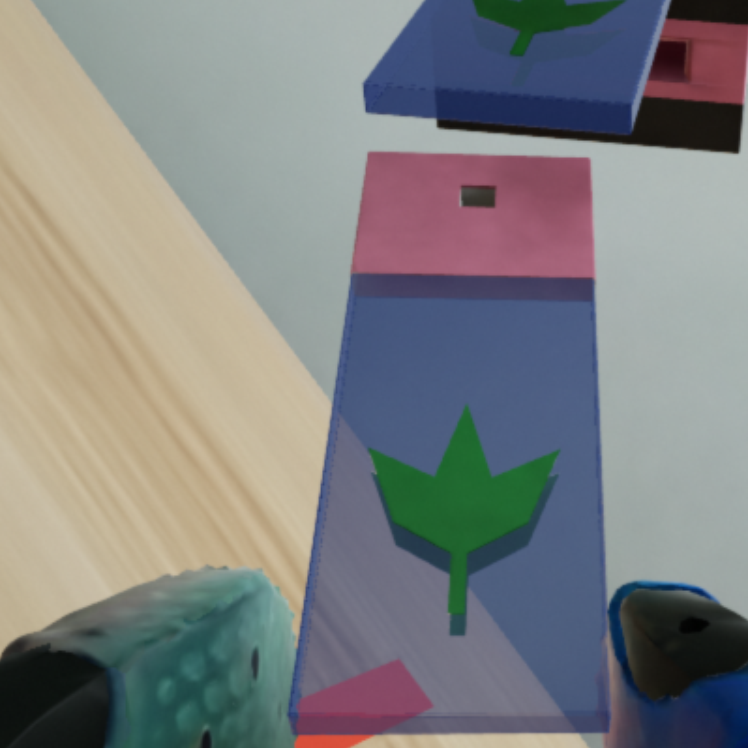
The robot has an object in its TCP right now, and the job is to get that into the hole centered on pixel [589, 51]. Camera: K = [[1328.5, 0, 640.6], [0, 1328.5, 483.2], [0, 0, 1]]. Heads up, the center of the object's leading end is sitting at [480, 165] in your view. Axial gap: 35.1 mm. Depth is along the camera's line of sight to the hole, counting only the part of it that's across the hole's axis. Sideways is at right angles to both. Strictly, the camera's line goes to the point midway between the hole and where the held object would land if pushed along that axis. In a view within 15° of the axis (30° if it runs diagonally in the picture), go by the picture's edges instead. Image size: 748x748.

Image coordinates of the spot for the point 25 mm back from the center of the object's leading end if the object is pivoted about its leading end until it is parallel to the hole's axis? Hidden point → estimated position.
[426, 267]
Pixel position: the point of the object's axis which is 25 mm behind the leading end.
[473, 305]
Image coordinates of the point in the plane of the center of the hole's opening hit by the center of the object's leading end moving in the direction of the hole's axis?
[536, 57]
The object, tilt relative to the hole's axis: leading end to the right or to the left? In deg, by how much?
14° left
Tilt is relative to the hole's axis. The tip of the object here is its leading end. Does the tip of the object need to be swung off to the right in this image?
Yes.
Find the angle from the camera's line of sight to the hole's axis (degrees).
22
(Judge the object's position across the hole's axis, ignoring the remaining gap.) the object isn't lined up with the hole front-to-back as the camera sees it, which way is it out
back, away from the camera
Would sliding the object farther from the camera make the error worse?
Yes
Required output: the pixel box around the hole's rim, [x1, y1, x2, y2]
[492, 28, 688, 78]
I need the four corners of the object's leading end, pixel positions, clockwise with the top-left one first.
[367, 149], [590, 156], [589, 180], [370, 173]
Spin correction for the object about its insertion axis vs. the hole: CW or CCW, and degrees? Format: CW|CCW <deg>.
CCW 2
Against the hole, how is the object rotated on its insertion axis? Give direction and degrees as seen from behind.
Clockwise 2°
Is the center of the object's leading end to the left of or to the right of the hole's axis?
left
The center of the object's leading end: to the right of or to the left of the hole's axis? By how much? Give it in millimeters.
6.1 mm left
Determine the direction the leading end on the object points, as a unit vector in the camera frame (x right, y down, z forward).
[-0.05, -0.75, 0.66]
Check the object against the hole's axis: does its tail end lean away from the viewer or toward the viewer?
away
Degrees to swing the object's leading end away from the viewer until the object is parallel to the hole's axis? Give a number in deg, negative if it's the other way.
5
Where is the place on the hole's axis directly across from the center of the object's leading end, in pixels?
[542, 159]
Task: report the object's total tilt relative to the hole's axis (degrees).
15
